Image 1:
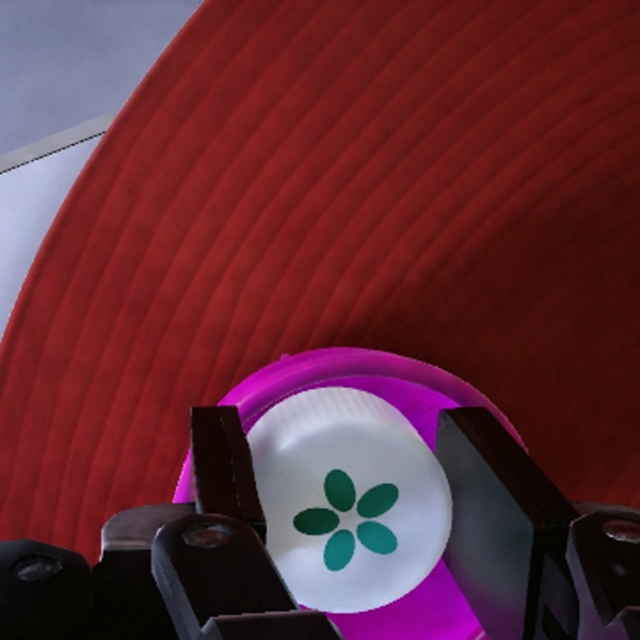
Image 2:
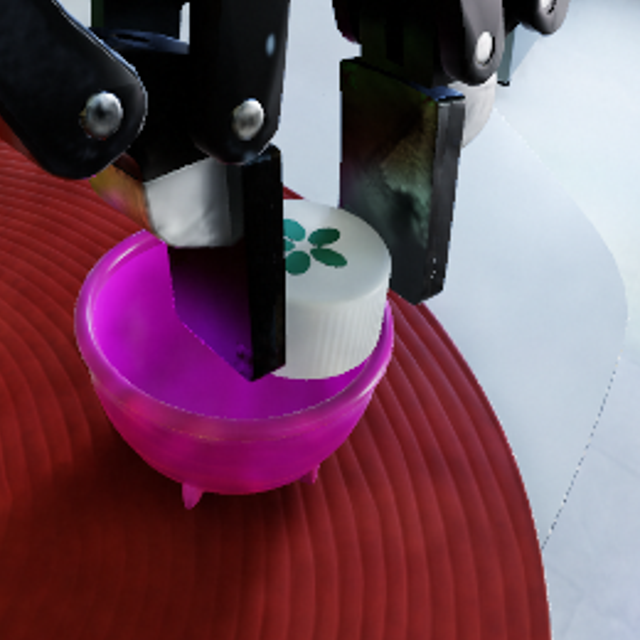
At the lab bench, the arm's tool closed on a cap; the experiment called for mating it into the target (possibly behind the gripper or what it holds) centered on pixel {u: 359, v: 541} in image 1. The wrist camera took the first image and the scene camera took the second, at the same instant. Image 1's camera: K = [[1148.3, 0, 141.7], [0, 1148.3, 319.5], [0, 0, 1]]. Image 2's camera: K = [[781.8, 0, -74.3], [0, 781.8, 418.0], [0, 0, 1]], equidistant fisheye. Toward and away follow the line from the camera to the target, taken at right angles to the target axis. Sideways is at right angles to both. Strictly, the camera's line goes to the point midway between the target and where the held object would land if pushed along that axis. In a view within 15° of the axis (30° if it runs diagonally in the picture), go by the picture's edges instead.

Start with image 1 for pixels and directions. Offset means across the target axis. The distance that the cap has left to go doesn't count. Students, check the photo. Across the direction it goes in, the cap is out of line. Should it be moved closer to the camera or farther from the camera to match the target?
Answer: Farther
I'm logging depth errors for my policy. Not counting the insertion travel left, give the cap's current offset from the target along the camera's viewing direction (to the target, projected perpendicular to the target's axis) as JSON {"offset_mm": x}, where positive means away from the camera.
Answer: {"offset_mm": -12.5}
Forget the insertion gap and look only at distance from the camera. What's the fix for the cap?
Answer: Move it away from the camera.
